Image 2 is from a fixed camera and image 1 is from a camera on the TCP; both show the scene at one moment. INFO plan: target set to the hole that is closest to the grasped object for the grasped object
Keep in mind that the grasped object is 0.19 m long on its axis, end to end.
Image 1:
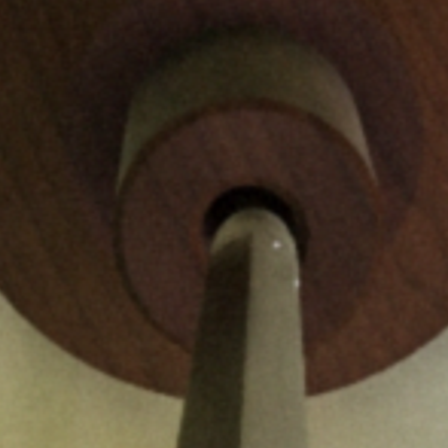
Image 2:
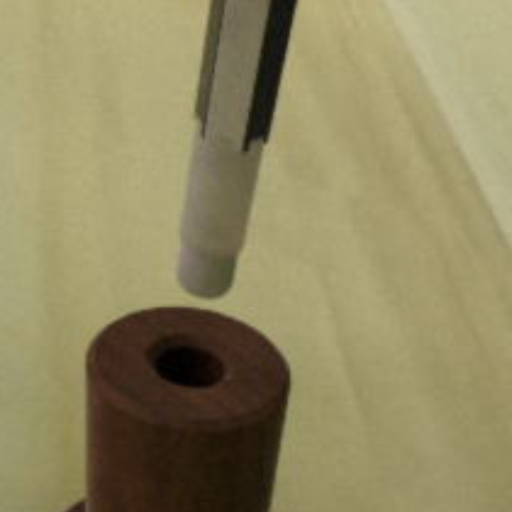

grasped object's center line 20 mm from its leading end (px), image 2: (230, 129)
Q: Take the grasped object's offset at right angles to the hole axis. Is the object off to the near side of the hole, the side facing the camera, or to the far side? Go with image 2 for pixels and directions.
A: near
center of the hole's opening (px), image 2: (190, 360)
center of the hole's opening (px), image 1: (249, 235)
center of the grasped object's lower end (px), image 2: (203, 284)
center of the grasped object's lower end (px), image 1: (254, 244)
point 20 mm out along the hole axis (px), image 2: (203, 214)
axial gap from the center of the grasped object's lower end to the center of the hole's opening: 0.0127 m
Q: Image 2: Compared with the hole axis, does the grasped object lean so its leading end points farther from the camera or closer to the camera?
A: farther
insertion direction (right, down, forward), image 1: [0.02, -0.08, 1.00]
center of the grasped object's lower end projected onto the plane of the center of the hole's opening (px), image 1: (251, 206)
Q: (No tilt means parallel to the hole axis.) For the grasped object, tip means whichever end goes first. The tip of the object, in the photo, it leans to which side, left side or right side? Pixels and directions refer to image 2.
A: left
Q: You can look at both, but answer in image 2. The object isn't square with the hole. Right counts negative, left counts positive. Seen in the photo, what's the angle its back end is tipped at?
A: -4°
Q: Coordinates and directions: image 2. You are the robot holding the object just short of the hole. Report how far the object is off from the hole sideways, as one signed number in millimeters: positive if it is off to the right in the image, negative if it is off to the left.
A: +0.7 mm
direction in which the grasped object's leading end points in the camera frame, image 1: [0.04, 0.06, 1.00]
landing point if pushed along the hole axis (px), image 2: (195, 373)
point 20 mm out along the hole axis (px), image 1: (253, 300)
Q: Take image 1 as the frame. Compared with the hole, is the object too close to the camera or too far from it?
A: Too close
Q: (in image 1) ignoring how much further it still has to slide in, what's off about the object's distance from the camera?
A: it's too close
